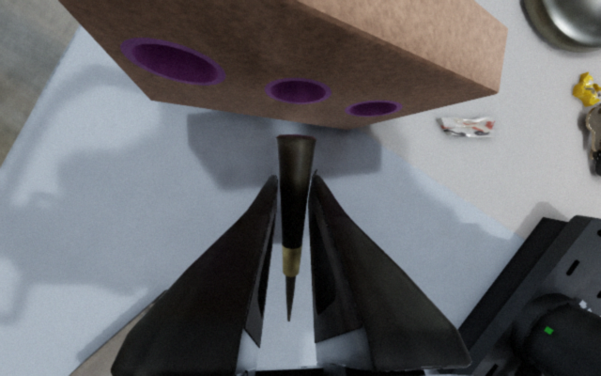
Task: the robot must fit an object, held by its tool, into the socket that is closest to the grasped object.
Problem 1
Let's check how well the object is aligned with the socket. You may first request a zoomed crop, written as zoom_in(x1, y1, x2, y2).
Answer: zoom_in(170, 10, 440, 280)
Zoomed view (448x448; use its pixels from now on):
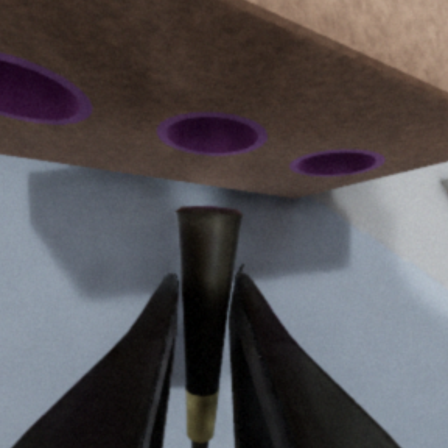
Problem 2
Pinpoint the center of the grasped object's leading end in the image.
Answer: [210, 205]
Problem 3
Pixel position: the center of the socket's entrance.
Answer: [212, 137]
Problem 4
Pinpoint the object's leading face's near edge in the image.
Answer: [210, 204]
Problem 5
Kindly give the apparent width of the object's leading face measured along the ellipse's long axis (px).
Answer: 65 px
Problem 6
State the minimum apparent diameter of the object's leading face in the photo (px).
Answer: 1 px
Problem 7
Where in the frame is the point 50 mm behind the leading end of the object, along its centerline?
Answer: [202, 374]
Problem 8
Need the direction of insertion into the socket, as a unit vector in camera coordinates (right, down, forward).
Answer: [0.04, -0.99, -0.11]
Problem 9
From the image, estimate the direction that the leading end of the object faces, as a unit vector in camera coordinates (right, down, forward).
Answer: [0.05, -0.97, -0.25]
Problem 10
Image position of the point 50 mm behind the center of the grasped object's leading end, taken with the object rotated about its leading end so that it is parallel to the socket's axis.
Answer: [204, 385]
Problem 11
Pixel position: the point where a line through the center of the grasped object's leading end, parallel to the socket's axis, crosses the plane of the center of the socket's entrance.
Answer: [212, 136]
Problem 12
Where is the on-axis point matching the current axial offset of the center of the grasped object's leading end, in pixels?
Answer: [209, 206]
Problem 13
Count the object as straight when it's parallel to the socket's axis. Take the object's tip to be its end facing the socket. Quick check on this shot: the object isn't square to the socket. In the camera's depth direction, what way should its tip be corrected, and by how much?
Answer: Away from the camera, 8.1°
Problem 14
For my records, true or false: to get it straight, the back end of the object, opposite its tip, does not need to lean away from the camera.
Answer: True
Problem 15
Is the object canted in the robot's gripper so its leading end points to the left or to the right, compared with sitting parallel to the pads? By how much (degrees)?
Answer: Left, 1.7°
